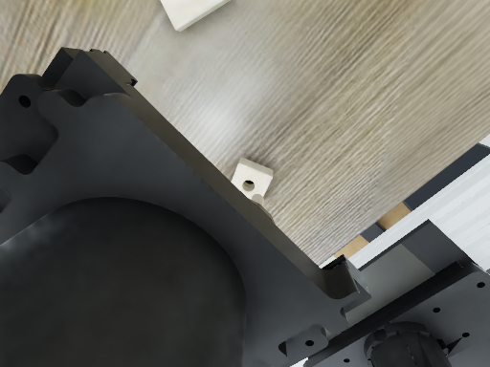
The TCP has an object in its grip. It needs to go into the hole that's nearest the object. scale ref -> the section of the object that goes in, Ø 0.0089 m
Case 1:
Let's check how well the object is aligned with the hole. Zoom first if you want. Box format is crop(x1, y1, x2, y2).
crop(210, 150, 310, 250)
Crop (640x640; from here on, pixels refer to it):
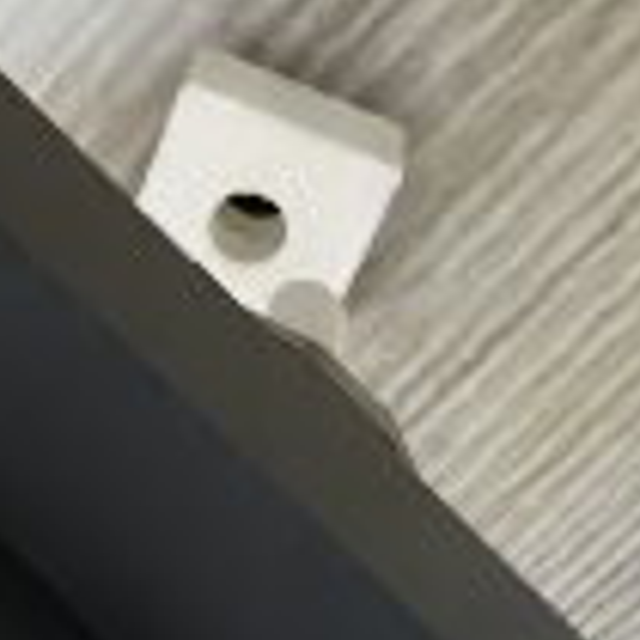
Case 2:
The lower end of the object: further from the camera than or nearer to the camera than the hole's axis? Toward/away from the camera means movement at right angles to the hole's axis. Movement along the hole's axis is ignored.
nearer
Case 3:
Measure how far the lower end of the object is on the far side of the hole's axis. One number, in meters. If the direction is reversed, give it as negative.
-0.002
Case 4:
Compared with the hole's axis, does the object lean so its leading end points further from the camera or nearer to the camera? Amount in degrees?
Unclear from this view: somewhere between 11° nearer and 36° further. A closer look or another angle would help.
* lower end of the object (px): (304, 313)
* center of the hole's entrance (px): (247, 229)
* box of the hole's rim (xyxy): [209, 192, 286, 264]
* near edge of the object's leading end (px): (313, 277)
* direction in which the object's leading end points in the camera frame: [0.08, -0.36, 0.93]
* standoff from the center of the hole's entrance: 0.024 m
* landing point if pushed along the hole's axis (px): (320, 228)
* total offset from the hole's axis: 0.009 m
